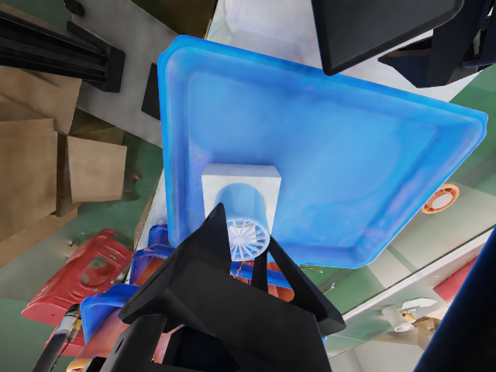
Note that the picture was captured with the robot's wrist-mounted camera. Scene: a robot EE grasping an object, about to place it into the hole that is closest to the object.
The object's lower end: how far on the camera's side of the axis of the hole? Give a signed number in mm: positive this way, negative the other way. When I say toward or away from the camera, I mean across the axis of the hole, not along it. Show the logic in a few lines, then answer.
Leading end at (238, 203), hole at (241, 208)
Gap along the axis ≈ 1.9 mm
Pushed straight in, it lands at (238, 203)
Its miss has a component of 5.9 px towards the camera
Scale that way ≈ 0.69 px/mm
Offset = 5.9 / 0.69 = 8.6 mm
Answer: 8.6
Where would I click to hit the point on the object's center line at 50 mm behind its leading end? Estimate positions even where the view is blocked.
(238, 237)
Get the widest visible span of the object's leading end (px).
48 px
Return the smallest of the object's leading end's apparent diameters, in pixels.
40 px
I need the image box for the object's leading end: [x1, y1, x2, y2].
[214, 182, 263, 222]
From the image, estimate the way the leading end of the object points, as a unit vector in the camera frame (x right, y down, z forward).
[-0.04, -0.48, 0.88]
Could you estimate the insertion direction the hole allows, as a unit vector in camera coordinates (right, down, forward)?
[-0.05, -0.47, 0.88]
